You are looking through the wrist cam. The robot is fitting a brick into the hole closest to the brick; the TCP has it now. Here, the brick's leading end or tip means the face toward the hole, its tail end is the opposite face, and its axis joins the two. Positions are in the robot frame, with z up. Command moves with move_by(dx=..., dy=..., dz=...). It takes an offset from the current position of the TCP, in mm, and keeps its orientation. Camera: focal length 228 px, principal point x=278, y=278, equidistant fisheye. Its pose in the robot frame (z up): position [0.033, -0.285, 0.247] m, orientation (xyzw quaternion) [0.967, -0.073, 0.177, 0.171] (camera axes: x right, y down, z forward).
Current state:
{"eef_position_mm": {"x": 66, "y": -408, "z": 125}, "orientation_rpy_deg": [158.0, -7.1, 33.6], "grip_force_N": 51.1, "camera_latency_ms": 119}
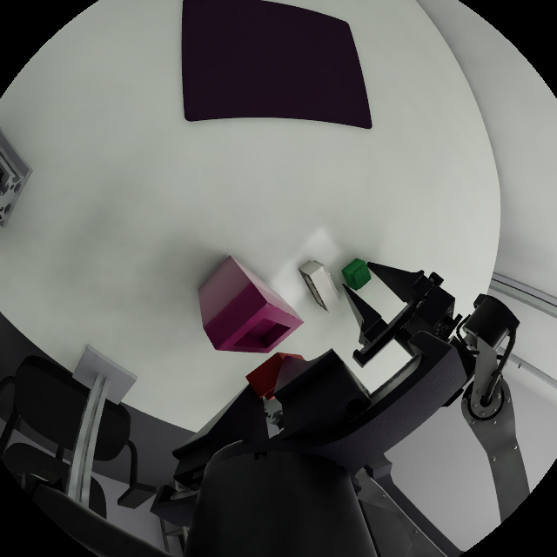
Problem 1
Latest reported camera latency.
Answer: 119 ms

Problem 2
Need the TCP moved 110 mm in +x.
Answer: move_by(dx=110, dy=0, dz=0)
